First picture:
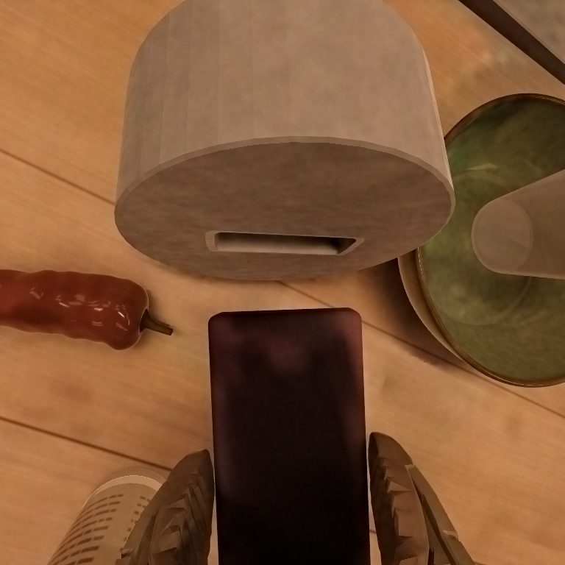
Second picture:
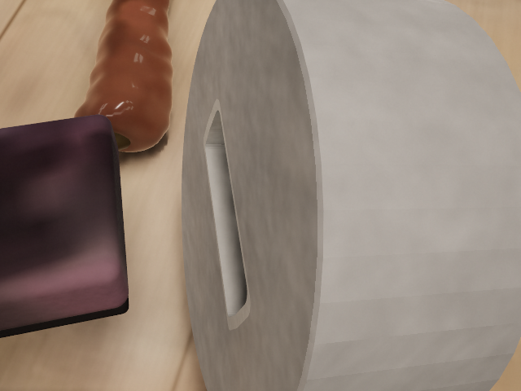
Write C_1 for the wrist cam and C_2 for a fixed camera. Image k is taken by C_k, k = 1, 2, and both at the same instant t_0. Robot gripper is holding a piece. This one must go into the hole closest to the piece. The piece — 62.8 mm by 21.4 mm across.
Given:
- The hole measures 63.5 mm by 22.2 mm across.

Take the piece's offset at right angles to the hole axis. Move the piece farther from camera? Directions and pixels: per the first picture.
Yes

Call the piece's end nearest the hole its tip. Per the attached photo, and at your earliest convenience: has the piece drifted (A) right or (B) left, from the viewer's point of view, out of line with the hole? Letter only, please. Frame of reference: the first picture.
B

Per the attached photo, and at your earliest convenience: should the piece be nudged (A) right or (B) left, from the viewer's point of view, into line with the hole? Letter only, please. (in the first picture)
A

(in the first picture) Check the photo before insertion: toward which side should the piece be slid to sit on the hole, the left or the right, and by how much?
The right, 2 mm

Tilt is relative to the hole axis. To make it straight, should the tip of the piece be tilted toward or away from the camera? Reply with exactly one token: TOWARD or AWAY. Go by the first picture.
AWAY

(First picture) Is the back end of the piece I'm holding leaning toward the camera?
No.
